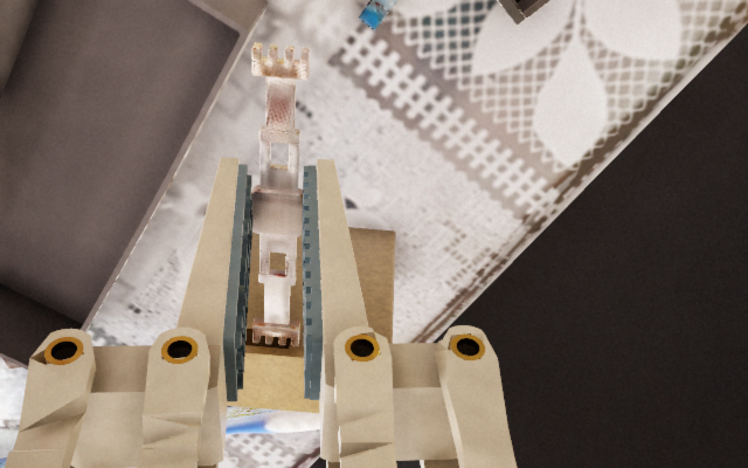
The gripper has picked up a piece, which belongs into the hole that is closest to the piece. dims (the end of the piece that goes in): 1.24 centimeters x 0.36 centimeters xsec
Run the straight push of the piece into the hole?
Not yet. Move the piece 4.0 mm left and 2.4 mm farther from the camera. Then push it straight in.
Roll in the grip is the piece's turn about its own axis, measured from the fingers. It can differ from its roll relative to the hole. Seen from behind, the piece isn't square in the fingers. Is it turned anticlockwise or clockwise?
clockwise
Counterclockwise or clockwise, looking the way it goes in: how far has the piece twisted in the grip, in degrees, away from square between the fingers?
clockwise, 8 degrees
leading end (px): [276, 341]
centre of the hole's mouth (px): [261, 337]
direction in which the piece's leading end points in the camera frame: [-0.08, 0.86, 0.51]
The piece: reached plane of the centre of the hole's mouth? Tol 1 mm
yes
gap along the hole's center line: 0.6 mm
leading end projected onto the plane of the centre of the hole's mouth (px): [276, 343]
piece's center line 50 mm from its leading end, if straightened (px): [277, 177]
